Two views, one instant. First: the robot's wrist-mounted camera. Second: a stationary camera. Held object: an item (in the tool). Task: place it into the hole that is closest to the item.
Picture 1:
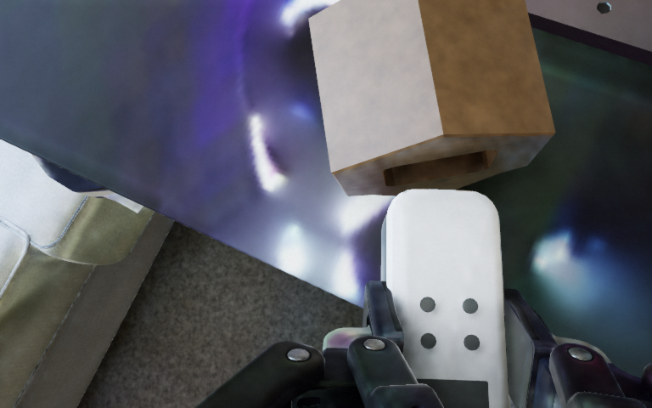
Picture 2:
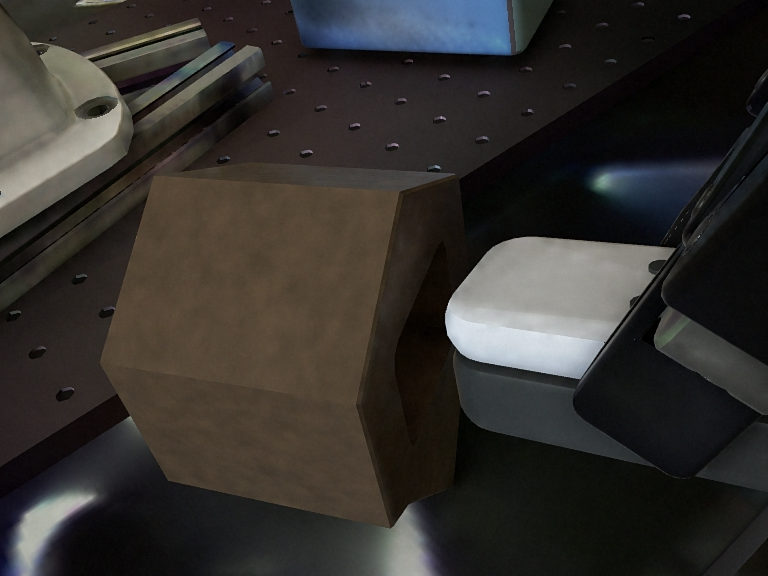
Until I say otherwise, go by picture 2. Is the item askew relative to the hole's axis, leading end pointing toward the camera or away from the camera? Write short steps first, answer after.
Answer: If it were straight, the item would be seen about 77° from end-on
It's seen about 66° from end-on
Its tail end leans 77 - 66 = 11° toward the camera, so its leading end points away from the camera
=> away

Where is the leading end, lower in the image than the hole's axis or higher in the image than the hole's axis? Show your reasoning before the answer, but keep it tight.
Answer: Leading end at [473, 324], hole at [428, 341]
Gap along the axis ≈ 11.8 mm
Pushed straight in, it lands at [418, 318]
Its miss has a component of 21.8 px up in the image
Scale that way ≈ 4.69 px/mm
Offset = 21.8 / 4.69 = 4.6 mm
=> higher

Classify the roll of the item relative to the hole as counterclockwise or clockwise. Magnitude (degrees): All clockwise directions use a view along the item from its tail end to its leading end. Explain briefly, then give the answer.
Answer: Across its leading end, its midline runs from [464, 271] to [481, 373]
Matched to the hole, that would run from [460, 277] to [485, 367]
So it's rolled about 9° clockwise
=> 9° clockwise

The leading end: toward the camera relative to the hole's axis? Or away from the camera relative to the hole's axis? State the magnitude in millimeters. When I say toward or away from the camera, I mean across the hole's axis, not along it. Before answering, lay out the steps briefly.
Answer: Picture 2: leading end at [473, 324], hole at [428, 341]
Picture 1: leading end at [436, 198], hole at [438, 169]
Let g be the gap along the axis, d the offset away from picture 2's camera, and s the offset downward in picture 2
s ≈ -4.7 mm
In picture 2 it looks 8.7 mm out along the axis: 0.96 g + 0.27 d = 8.7
In picture 1 it looks -2.2 mm across the axis (right is positive): 0.62 d - 0.79 s = -2.2
Solving: g = 11.7 mm, d = -9.5 mm
=> 9.5 mm toward

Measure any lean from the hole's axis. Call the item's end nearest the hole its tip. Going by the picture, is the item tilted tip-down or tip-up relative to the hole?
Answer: tip-up

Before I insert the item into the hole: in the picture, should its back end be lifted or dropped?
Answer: Lifted
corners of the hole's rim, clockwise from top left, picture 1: [381, 169], [500, 148], [487, 170], [386, 187]
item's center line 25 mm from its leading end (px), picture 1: [438, 275]
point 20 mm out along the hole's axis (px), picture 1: [448, 226]
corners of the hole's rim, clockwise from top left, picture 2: [443, 232], [456, 329], [412, 453], [391, 356]
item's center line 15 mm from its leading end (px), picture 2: [544, 335]
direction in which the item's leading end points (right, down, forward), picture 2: [-0.85, -0.11, 0.51]
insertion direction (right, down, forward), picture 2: [-0.94, -0.10, 0.33]
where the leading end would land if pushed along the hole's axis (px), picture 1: [430, 164]

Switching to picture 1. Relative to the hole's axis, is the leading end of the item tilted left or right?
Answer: right

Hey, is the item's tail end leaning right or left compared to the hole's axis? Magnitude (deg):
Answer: 8° left

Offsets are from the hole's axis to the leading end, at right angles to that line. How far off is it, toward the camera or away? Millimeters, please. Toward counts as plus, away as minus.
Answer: +10.4 mm
